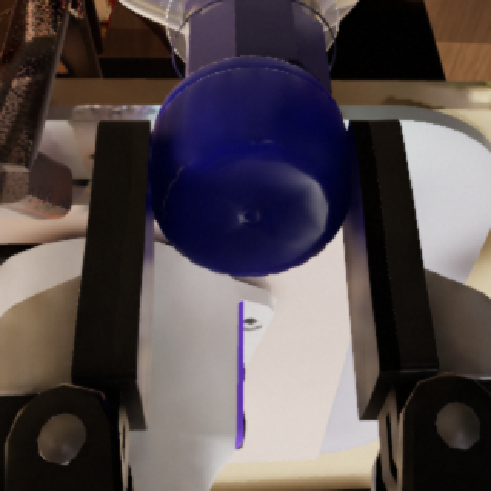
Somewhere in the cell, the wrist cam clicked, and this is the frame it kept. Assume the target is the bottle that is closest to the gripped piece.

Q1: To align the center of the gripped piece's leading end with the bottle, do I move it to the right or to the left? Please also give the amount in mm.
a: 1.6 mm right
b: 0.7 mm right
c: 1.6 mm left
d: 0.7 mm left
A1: a
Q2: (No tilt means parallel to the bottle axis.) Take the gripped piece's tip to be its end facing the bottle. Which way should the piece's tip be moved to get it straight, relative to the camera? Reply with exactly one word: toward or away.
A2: toward
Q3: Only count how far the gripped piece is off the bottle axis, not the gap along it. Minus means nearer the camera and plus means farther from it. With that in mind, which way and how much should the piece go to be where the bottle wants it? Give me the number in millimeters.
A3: +2.0 mm
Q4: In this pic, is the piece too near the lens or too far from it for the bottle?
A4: Too near
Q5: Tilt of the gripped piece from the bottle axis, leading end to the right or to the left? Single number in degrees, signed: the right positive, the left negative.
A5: -1
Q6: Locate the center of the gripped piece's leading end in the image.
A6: (248, 131)
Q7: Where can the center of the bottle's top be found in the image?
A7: (257, 107)
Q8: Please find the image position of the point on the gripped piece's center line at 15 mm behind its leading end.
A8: (252, 191)
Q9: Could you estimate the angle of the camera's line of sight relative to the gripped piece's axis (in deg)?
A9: 37
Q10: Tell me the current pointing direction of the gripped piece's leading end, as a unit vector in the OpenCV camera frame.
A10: [-0.09, -0.51, 0.86]
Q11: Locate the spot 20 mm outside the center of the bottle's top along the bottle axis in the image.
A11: (262, 203)
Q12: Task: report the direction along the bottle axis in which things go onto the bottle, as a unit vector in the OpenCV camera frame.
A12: [-0.07, -0.70, 0.71]
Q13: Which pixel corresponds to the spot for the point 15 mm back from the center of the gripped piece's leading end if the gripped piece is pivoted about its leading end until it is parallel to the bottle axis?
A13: (251, 208)
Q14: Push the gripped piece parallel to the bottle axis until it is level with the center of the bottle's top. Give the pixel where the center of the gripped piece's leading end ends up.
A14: (247, 99)
